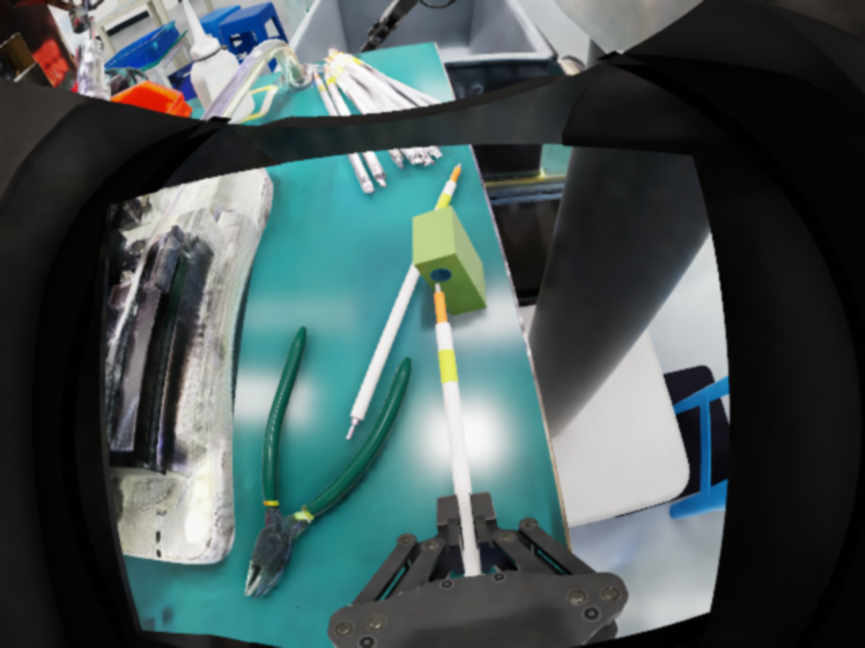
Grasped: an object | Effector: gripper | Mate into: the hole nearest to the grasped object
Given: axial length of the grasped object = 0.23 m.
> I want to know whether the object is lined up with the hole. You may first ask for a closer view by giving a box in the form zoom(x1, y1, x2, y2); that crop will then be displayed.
zoom(350, 210, 490, 350)
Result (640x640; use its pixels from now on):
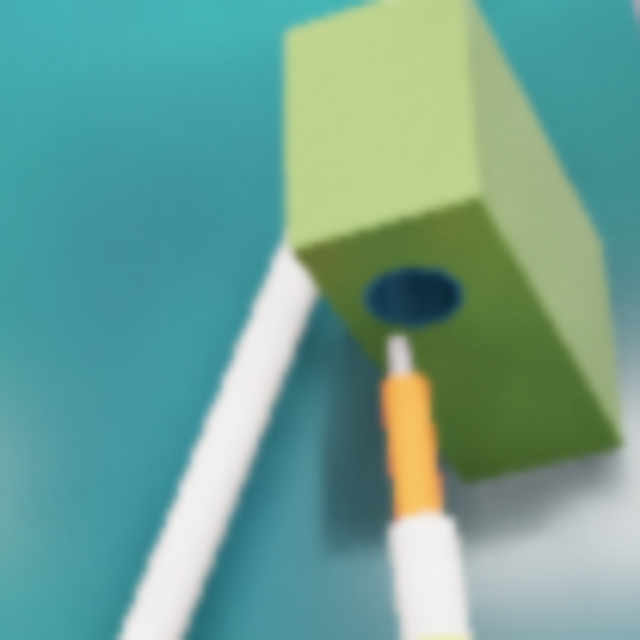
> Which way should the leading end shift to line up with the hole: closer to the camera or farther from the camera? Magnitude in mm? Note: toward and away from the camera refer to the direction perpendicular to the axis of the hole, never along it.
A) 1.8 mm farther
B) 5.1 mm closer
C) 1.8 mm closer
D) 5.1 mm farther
B
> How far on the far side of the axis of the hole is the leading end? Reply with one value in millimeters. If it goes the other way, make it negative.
+5.1
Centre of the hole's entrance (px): (414, 297)
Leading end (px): (398, 341)
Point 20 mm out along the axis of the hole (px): (421, 444)
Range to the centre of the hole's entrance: 22.2 cm
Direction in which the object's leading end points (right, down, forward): [-0.10, -0.87, 0.48]
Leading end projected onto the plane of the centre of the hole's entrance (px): (397, 323)
